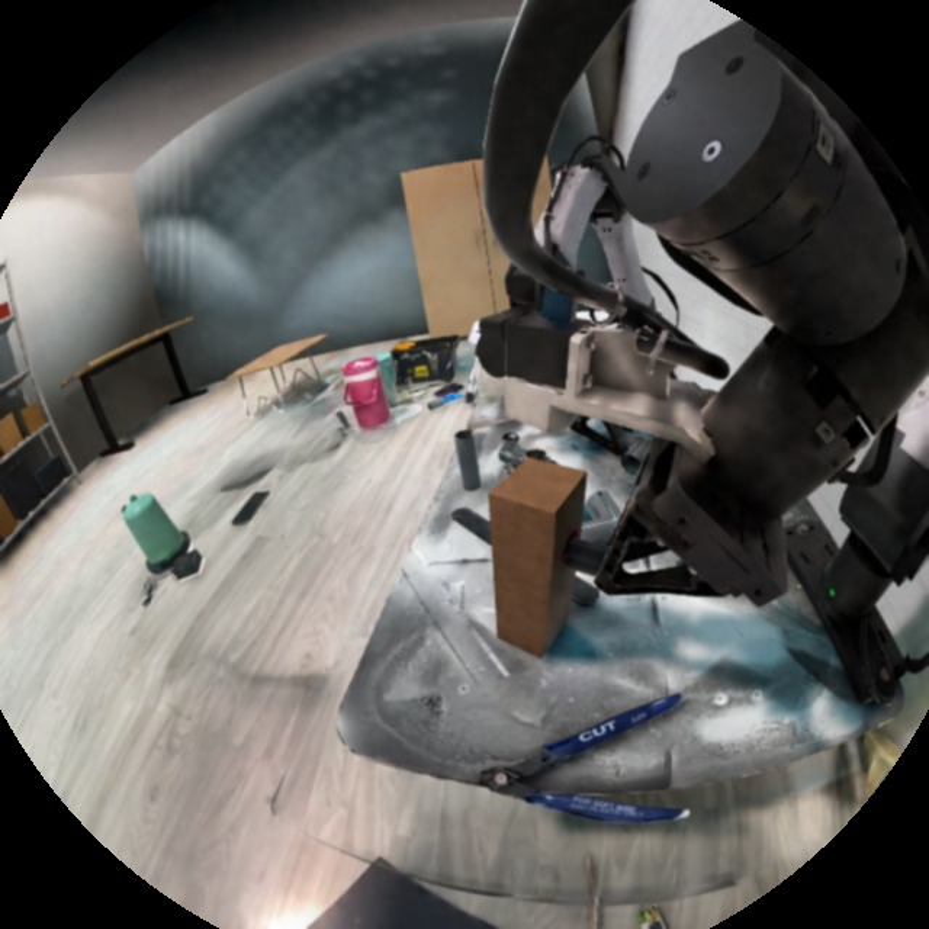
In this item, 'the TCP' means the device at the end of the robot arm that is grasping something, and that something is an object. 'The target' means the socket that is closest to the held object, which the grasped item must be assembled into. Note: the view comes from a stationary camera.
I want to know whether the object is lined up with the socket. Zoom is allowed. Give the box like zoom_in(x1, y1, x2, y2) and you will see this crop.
zoom_in(500, 490, 650, 640)
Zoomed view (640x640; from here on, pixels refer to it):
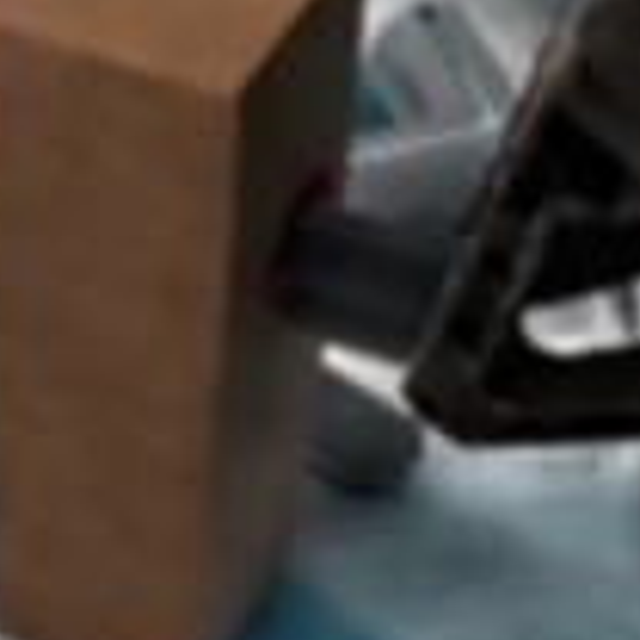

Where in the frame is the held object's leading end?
[300, 266]

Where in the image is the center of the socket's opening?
[300, 240]

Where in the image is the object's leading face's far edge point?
[320, 272]

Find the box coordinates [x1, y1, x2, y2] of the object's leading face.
[271, 200, 328, 331]

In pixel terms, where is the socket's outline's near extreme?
[280, 233]

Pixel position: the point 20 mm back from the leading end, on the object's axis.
[430, 303]

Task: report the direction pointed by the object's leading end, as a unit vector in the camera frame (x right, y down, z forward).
[-0.76, -0.16, 0.62]

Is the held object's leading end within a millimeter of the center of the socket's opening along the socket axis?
yes

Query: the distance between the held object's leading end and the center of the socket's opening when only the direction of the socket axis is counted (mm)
1 mm

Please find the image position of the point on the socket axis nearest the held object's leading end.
[304, 242]

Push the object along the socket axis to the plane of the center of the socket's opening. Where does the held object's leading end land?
[296, 264]

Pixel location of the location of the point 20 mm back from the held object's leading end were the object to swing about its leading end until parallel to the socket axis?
[431, 309]

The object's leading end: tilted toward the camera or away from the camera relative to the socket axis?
away

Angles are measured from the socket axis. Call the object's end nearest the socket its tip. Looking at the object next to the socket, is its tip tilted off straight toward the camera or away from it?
Its tip is tilted off away from the camera.

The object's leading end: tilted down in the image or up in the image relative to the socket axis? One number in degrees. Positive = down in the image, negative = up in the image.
2

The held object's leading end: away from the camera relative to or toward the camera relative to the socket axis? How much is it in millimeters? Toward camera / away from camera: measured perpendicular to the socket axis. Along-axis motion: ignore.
Hard to tell from this view: probably between 8 mm toward and 7 mm away. I'd look again from closer, or from another side.

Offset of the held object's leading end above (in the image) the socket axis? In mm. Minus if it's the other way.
-3

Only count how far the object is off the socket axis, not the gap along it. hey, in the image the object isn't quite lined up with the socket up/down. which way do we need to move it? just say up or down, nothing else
up
